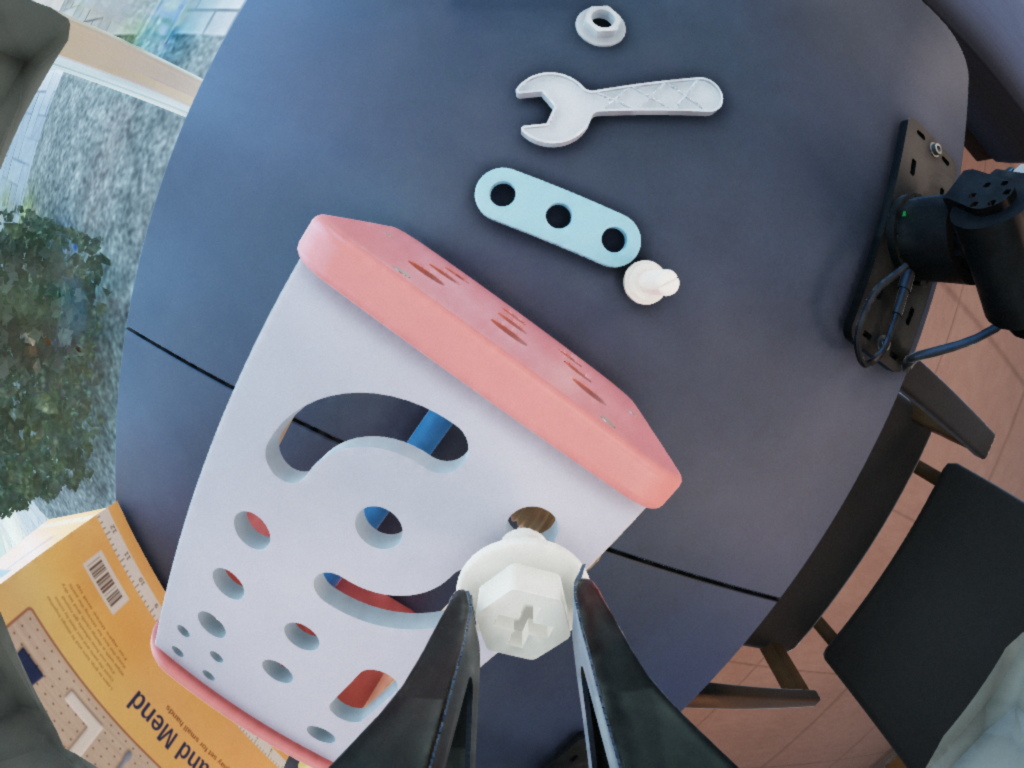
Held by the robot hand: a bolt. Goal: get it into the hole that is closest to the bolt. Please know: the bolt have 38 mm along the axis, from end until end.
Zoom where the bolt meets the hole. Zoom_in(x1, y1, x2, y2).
zoom_in(390, 460, 630, 700)
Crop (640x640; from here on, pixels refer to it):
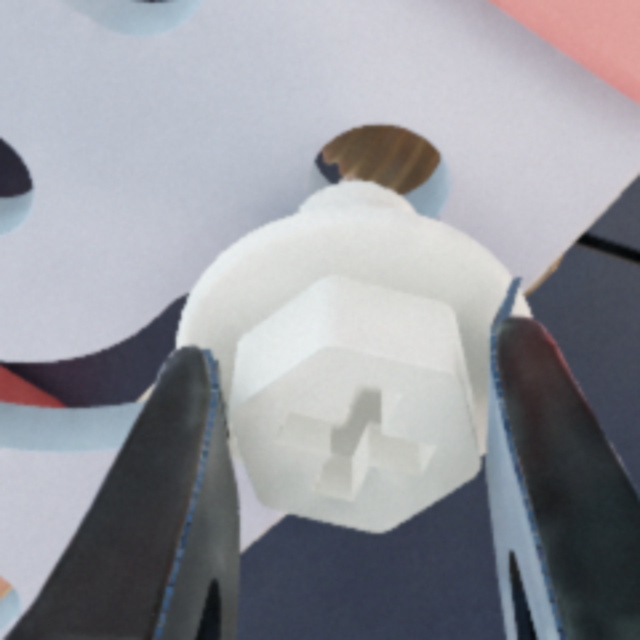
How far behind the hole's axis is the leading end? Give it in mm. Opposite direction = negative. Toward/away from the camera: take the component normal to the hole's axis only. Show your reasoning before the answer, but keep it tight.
Leading end at (353, 226), hole at (378, 185)
Gap along the axis ≈ 1.6 mm
Pushed straight in, it lands at (353, 219)
Its miss has a component of 34.0 px away from the viewer
Scale that way ≈ 7.49 px/mm
Offset = 34.0 / 7.49 = 4.5 mm
Answer: +4.5
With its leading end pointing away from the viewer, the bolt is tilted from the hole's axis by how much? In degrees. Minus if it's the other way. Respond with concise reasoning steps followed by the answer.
Leading end at (353, 226)
30 mm back along its center line: (351, 390)
If it were straight, that would be at (347, 404)
The difference has a component of 13.6 px toward the viewer
At about 8.09 px/mm, that's 13.6 / 8.09 = 1.7 mm
Its rear end leans asin(1.7 / 30) = 3° that way, so its leading end points away from the viewer
Answer: +3
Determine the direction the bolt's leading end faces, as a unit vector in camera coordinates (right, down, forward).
[0.02, -0.17, 0.99]
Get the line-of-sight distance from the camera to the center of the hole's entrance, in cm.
13.4 cm
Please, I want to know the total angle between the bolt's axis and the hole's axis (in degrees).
3°
